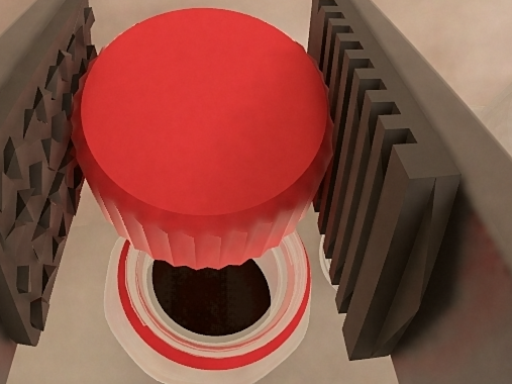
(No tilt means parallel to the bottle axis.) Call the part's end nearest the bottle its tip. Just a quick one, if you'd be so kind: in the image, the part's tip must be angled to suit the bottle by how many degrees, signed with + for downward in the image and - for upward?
-9°
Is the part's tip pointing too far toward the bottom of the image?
Yes
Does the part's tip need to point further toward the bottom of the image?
No
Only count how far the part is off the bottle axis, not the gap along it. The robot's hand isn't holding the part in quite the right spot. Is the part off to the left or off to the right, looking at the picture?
It's off to the left.
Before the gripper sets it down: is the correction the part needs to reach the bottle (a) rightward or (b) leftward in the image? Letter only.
a
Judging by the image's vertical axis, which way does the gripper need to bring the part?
Down
